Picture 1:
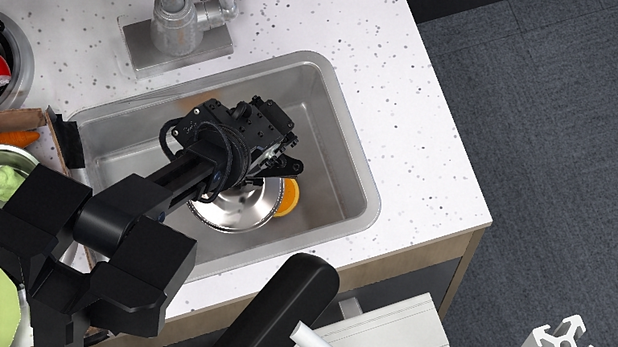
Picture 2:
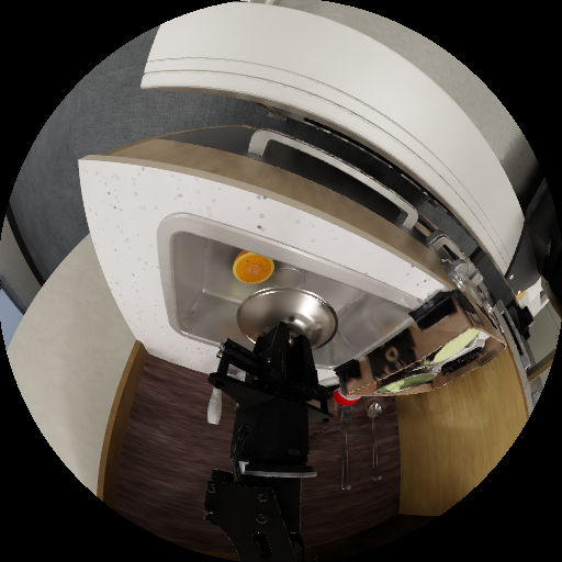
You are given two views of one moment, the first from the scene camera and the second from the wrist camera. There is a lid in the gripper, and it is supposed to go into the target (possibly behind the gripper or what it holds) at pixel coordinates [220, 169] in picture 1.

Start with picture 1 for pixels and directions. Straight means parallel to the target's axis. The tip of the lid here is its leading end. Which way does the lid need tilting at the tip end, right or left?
Right
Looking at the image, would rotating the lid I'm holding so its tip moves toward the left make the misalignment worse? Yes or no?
Yes
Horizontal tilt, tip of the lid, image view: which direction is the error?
Left
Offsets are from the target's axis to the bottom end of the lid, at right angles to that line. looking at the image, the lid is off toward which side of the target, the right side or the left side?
the right side
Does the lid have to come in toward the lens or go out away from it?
out
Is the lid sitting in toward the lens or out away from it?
in
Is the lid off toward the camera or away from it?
toward
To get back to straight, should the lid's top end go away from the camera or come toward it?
Away
